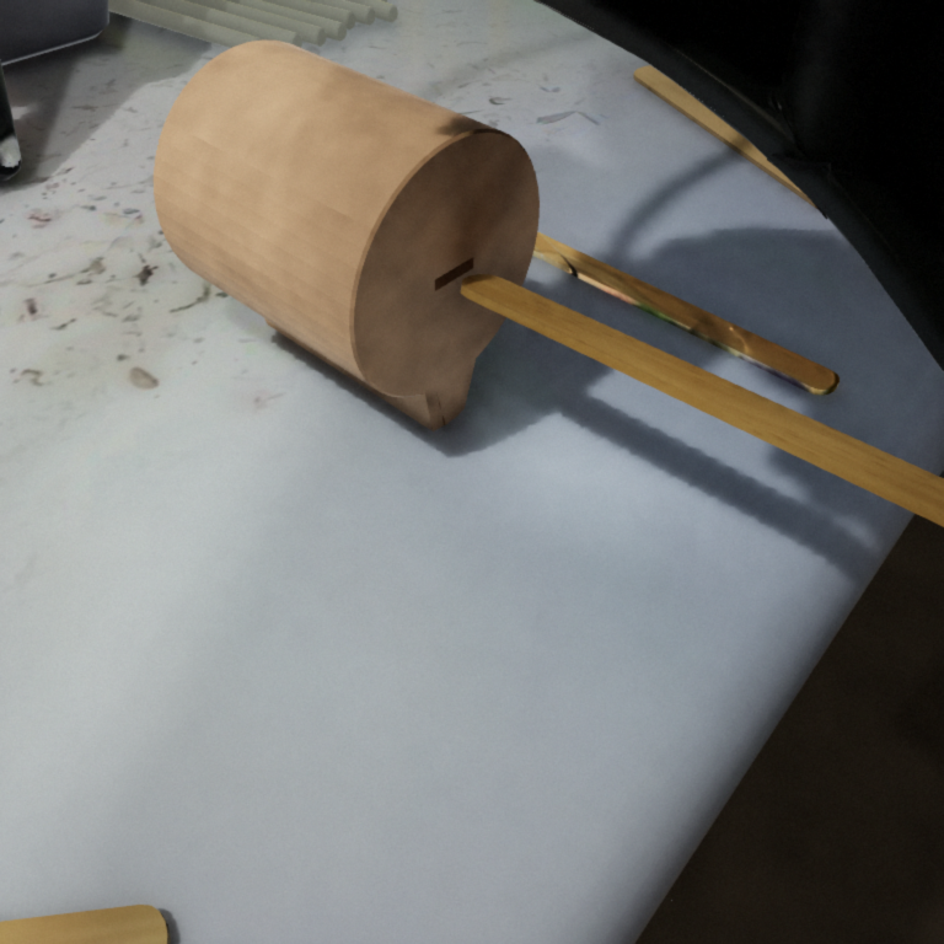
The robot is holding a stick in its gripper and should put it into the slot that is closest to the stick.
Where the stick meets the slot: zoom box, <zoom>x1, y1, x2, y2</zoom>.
<zoom>370, 170, 620, 420</zoom>
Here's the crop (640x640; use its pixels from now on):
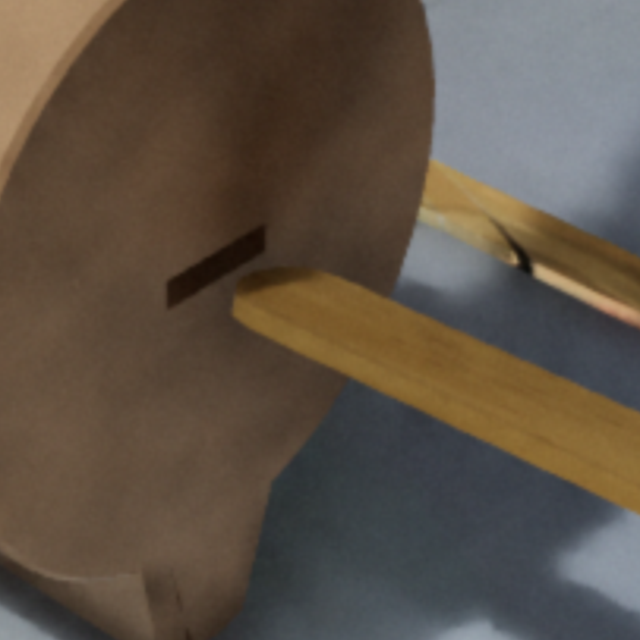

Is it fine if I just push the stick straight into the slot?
Not yet. Tilt the stick's back end 2° toward the bottom of the picture, pivoting on its leading end. Roll it 13° anticlockwise, as seen from its back end. Then push it straight in.
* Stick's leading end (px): [251, 281]
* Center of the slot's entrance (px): [216, 266]
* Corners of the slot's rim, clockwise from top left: [166, 281], [266, 221], [265, 251], [166, 311]
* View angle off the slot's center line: 57°
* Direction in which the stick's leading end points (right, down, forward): [-0.77, -0.46, 0.45]

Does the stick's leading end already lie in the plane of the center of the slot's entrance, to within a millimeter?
No
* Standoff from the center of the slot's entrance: 3.3 mm
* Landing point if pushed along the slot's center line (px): [220, 265]
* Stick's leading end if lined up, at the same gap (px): [248, 282]
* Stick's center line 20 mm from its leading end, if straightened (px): [454, 388]
